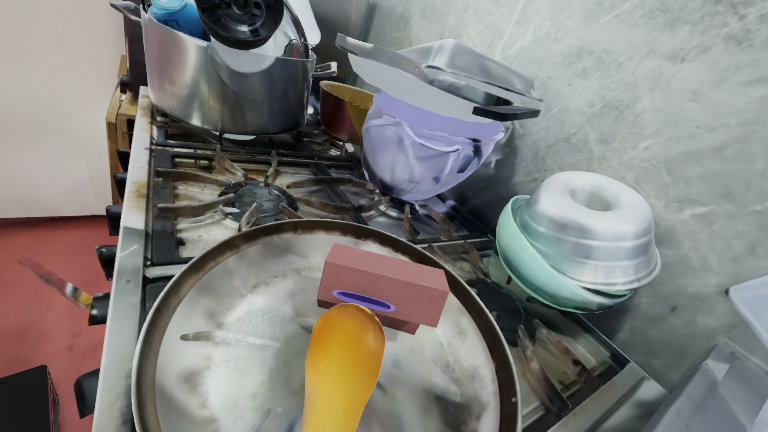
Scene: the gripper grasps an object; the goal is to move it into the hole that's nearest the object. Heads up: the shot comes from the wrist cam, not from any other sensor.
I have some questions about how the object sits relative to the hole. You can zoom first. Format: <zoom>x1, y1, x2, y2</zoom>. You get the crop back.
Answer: <zoom>240, 192, 480, 432</zoom>
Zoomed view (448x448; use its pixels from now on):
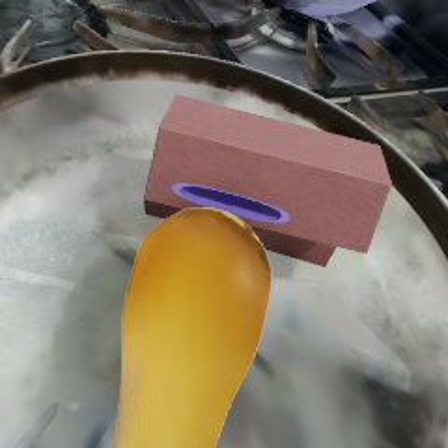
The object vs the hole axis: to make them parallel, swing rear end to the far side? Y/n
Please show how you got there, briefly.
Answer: If it were straight, the object would be seen about 34° from end-on
It's seen about 37° from end-on
Its rear end leans 37 - 34 = 3° to the far side, so its leading end points to the near side
Final answer: No
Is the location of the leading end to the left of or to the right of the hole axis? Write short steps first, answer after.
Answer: Leading end at (218, 212), hole at (230, 203)
Gap along the axis ≈ 10.5 mm
Pushed straight in, it lands at (221, 197)
Its miss has a component of 10.3 px left
Scale that way ≈ 2.51 px/mm
Offset = 10.3 / 2.51 = 4.1 mm
Final answer: Left
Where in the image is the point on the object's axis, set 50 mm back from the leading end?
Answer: (193, 315)
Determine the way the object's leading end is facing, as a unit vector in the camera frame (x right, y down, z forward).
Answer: [0.06, -0.35, 0.94]
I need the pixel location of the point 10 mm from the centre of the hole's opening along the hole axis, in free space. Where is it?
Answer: (228, 217)
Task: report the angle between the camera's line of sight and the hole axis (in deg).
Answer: 33°
